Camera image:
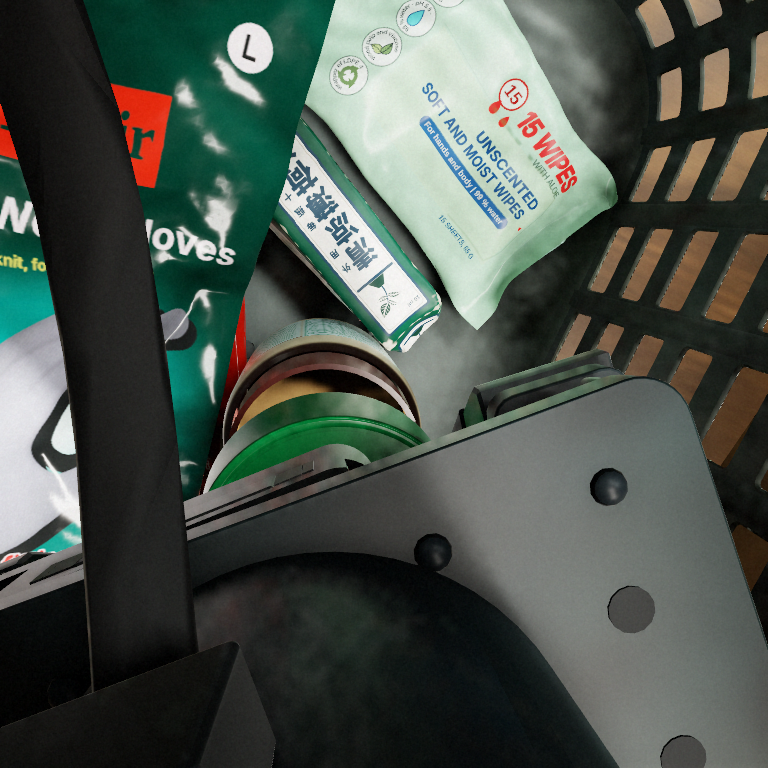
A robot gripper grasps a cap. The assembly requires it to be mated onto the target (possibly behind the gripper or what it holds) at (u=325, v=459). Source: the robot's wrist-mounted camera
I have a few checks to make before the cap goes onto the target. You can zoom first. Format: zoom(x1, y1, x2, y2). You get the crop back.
zoom(150, 210, 600, 660)
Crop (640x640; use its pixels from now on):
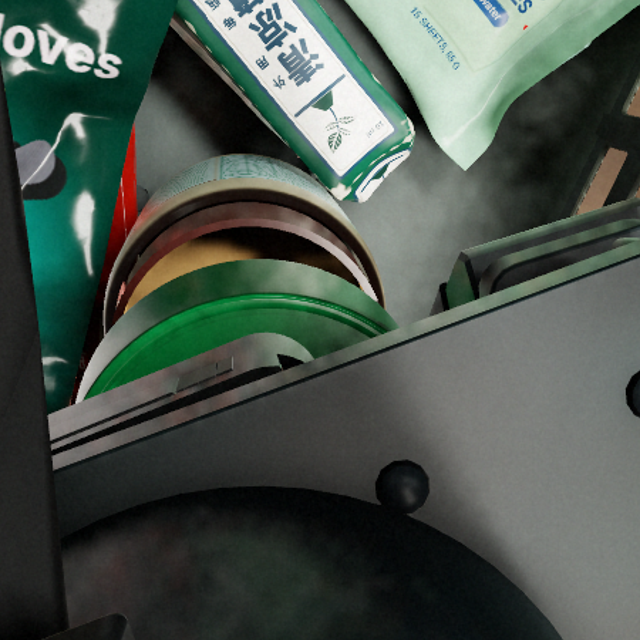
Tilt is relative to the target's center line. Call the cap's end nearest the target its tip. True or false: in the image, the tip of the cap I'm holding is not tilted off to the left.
False
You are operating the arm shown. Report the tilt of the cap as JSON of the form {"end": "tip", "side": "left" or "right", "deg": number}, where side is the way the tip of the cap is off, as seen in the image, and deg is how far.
{"end": "tip", "side": "left", "deg": 2}
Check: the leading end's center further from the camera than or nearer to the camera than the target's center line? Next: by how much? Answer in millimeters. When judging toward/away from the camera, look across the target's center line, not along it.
6.8 mm further
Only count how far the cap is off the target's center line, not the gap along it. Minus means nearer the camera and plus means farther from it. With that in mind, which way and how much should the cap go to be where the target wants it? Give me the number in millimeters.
-6.8 mm
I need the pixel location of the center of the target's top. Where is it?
[250, 354]
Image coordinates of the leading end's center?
[255, 429]
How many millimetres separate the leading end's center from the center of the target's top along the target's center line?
23.1 mm
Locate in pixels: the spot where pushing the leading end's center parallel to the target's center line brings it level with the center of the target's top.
[252, 384]
